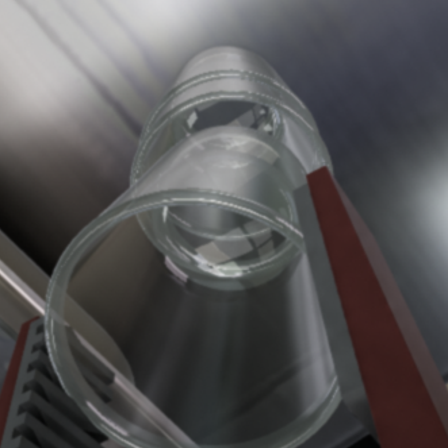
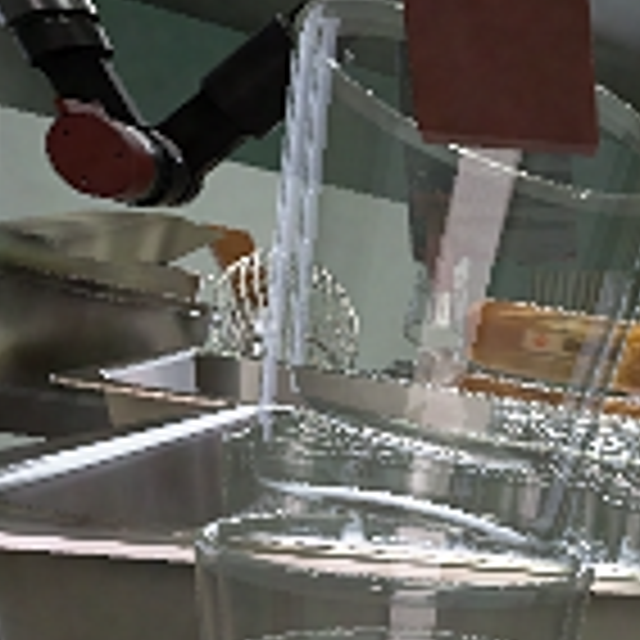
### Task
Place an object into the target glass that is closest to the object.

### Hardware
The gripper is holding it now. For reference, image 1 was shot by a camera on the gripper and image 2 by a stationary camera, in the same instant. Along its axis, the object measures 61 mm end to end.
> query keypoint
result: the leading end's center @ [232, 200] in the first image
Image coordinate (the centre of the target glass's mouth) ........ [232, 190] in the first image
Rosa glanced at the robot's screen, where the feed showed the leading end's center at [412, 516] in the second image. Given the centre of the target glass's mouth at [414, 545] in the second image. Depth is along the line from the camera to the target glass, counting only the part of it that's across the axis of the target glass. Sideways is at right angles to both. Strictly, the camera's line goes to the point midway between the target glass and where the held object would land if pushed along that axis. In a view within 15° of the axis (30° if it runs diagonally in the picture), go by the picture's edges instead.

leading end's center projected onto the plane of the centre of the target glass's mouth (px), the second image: [410, 544]
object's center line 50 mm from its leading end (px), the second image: [489, 183]
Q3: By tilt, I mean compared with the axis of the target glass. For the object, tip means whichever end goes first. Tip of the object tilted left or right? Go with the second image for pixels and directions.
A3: Left
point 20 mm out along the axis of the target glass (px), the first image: [234, 227]
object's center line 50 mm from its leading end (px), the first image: [204, 309]
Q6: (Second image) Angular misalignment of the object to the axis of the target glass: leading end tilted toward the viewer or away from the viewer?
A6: toward
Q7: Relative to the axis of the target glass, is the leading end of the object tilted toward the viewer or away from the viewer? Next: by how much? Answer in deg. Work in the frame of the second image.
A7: toward, 4°
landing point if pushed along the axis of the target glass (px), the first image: [232, 192]
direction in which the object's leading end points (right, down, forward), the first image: [0.11, -0.28, 0.95]
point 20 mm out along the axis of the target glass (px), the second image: [427, 410]
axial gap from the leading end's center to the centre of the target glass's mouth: 4 mm
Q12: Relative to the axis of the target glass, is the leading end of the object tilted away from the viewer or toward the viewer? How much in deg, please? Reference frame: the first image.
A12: away, 3°
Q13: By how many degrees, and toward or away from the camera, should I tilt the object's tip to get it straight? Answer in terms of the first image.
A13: 3 degrees, toward the camera.
